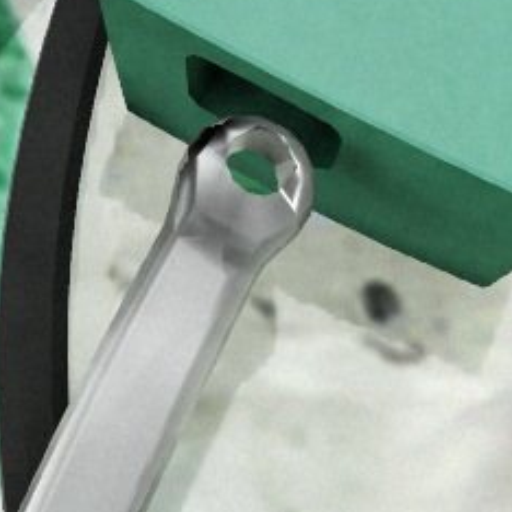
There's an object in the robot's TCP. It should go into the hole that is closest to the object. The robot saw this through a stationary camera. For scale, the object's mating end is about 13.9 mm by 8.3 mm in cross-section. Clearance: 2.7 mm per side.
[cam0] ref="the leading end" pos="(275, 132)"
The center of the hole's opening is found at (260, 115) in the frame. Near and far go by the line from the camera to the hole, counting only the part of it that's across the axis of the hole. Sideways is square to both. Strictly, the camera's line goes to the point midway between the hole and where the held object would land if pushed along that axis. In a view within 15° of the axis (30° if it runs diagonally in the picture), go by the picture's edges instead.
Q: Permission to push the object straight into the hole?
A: Not yet. Turn the object 10° counterclockwise, as seen from its tail end. Move the object 2.4 mm left and 4.4 mm farther from the camera. Then slide it straight in.

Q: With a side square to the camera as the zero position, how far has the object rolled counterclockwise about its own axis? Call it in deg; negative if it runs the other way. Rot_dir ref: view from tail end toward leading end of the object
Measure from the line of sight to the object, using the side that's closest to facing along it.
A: -2

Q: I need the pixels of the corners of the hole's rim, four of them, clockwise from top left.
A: (184, 46), (346, 130), (329, 175), (189, 102)

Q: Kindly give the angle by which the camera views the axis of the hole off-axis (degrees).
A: 68°

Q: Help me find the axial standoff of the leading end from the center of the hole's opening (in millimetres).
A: 2.6 mm

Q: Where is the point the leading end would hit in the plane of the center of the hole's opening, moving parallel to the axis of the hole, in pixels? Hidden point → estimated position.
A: (286, 113)

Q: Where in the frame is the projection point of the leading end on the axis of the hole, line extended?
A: (249, 134)

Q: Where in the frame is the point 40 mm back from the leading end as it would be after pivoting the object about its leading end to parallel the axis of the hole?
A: (93, 479)

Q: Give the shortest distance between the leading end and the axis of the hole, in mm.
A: 5.0 mm
